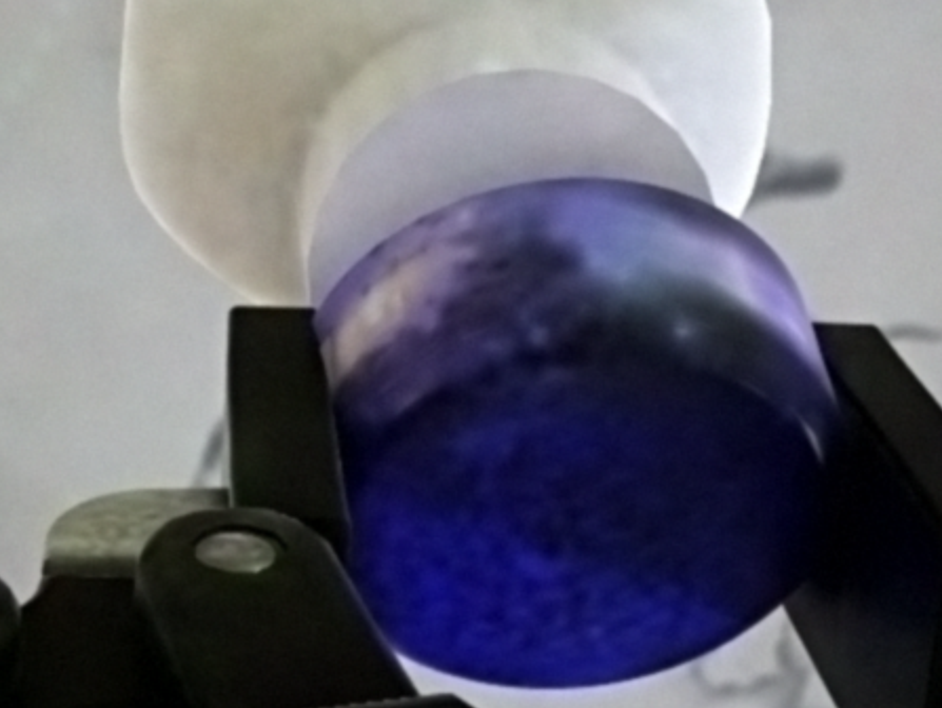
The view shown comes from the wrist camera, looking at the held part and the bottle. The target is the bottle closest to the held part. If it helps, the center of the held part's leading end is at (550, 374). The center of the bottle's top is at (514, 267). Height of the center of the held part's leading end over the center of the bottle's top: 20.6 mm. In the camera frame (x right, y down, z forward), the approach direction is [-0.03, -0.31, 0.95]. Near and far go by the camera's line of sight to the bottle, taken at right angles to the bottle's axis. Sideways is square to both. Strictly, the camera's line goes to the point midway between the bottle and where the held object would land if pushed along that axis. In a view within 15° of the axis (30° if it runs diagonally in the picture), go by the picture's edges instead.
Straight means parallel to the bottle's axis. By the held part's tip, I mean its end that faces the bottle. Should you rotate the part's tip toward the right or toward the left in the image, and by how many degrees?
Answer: Toward the left, 7.3°

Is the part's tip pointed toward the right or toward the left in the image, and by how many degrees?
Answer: Toward the right, 7.3°

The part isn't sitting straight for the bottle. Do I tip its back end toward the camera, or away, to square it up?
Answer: Toward

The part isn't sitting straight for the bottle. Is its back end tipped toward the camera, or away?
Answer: Away

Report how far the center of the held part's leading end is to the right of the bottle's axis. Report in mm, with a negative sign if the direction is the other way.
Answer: 0

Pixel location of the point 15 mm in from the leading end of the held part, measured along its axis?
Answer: (578, 518)

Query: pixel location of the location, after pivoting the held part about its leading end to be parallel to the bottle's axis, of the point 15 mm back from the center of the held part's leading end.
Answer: (585, 464)

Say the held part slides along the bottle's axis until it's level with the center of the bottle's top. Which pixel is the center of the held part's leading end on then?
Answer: (511, 273)
